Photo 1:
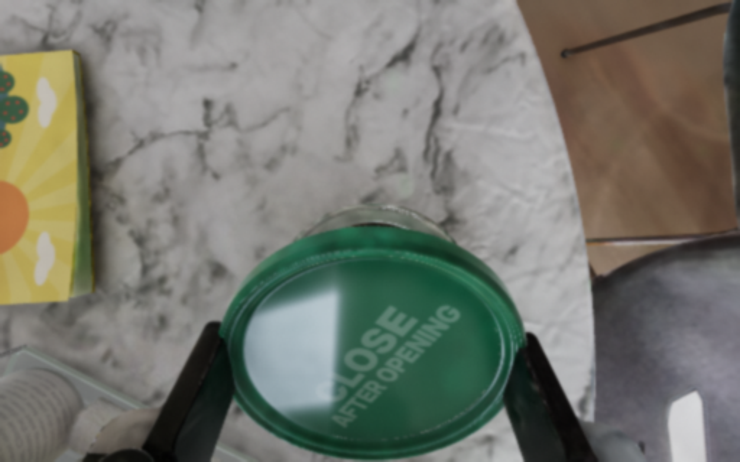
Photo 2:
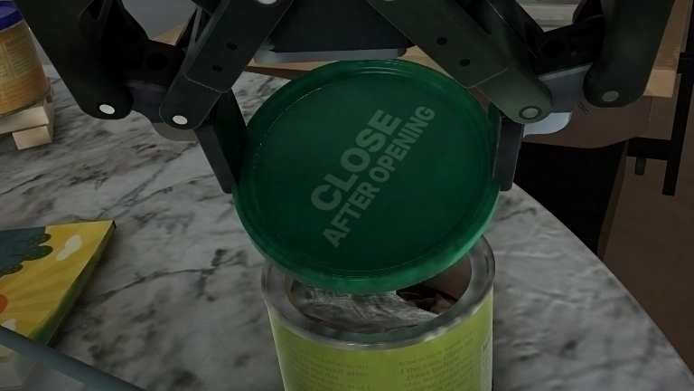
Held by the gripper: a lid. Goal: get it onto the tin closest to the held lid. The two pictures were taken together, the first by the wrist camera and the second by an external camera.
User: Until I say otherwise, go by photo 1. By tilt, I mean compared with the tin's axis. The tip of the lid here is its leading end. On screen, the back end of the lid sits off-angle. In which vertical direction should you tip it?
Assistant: Up
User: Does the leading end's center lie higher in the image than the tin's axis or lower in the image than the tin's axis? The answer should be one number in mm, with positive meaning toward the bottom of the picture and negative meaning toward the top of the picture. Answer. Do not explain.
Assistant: 3.9
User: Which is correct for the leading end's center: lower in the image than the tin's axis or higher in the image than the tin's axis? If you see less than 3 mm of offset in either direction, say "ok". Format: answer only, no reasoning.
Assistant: lower
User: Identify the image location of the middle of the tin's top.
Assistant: [373, 308]
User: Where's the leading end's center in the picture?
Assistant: [371, 353]
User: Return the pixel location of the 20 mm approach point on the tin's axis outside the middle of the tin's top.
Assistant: [372, 322]
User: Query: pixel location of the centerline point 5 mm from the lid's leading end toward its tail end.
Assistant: [371, 367]
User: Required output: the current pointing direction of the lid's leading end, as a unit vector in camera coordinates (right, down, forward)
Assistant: [0.00, -0.50, 0.87]
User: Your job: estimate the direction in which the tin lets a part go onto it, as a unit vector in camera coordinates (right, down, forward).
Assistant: [0.02, -0.05, 1.00]
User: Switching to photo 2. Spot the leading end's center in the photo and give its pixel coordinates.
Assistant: [365, 170]
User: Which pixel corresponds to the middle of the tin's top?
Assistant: [375, 261]
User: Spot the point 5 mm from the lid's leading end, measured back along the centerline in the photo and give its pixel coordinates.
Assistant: [364, 161]
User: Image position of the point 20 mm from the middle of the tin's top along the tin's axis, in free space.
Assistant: [371, 215]
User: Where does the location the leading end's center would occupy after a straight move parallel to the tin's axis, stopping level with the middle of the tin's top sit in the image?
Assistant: [375, 268]
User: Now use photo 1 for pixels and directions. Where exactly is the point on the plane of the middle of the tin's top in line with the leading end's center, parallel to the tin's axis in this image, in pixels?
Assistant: [373, 317]
